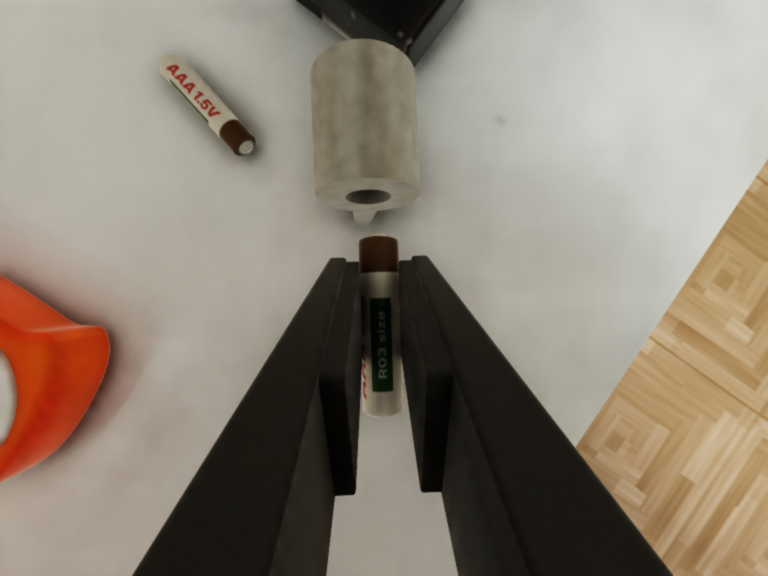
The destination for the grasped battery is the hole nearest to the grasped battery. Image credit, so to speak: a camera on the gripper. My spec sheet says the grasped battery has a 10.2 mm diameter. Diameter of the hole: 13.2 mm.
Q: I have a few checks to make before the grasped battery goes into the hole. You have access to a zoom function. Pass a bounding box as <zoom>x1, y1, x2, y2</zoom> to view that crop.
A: <zoom>210, 130, 560, 480</zoom>
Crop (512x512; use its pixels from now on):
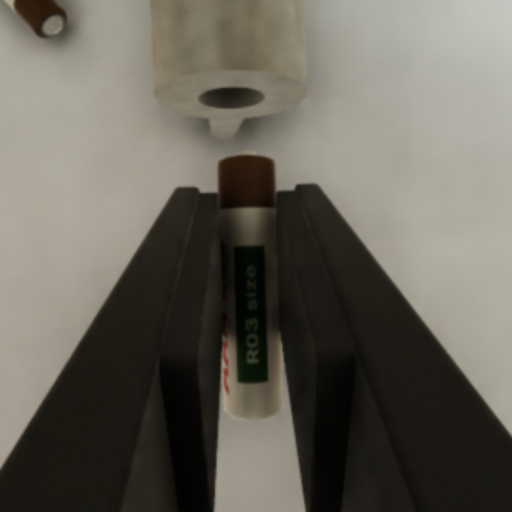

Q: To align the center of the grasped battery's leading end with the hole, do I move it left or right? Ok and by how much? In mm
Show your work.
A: Leading end at [245, 152], hole at [231, 98]
Gap along the axis ≈ 12.8 mm
Pushed straight in, it lands at [242, 79]
Its miss has a component of 11.7 px right
Scale that way ≈ 5.37 px/mm
Offset = 11.7 / 5.37 = 2.2 mm
=> Left, 2.2 mm

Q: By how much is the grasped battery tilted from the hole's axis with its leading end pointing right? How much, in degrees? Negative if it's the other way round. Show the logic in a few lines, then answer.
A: Leading end at [245, 152]
30 mm back along its center line: [251, 325]
If it were straight, that would be at [253, 324]
The difference has a component of 2.4 px left
At about 5.78 px/mm, that's 2.4 / 5.78 = 0.4 mm
Its rear end leans asin(0.4 / 30) = 1° that way, so its leading end points right
=> 1

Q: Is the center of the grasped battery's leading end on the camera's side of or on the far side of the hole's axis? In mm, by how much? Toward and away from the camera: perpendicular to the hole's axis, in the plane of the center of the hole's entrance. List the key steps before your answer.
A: Leading end at [245, 152], hole at [231, 98]
Gap along the axis ≈ 12.8 mm
Pushed straight in, it lands at [242, 79]
Its miss has a component of 18.4 px towards the camera
Scale that way ≈ 1.82 px/mm
Offset = 18.4 / 1.82 = 10.1 mm
=> Camera's side, 10.1 mm
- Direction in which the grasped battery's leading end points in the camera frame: [-0.03, -1.00, 0.03]
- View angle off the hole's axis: 72 degrees
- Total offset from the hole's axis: 10.4 mm
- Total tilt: 1 degree
